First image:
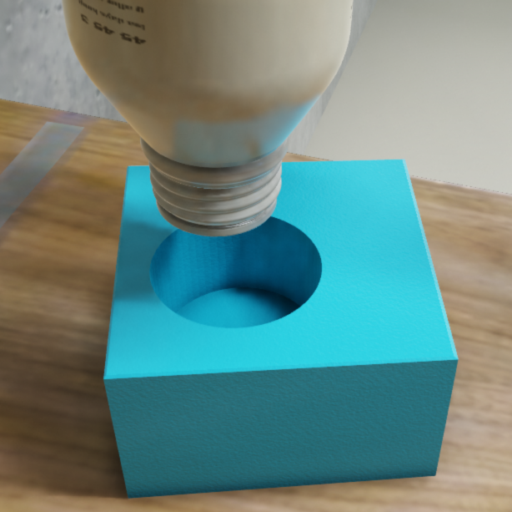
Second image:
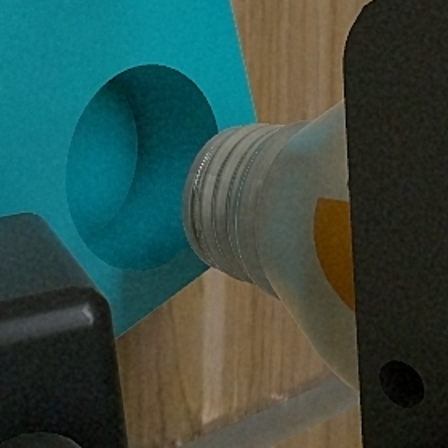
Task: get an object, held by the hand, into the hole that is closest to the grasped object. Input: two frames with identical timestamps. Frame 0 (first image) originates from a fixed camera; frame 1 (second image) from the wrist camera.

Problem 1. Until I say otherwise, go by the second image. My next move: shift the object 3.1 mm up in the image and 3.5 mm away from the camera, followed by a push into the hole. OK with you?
No. That move goes the wrong way. Tilt the object's rear end 2 degrees away from the camera, pivoting on its leading end. Move the object 3.1 mm up in the image and 3.5 mm toward the camera. Then push it straight in.
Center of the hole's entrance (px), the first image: x=236, y=266
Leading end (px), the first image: x=217, y=200
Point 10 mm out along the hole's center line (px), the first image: x=235, y=240
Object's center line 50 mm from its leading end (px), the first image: x=212, y=34
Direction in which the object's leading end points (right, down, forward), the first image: [-0.08, 0.76, 0.65]
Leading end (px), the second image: x=234, y=198
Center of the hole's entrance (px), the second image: x=149, y=169
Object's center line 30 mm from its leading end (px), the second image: x=340, y=218
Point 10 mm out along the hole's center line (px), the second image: x=177, y=174
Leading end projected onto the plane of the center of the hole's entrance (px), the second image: x=157, y=183
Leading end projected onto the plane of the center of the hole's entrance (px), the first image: x=221, y=269
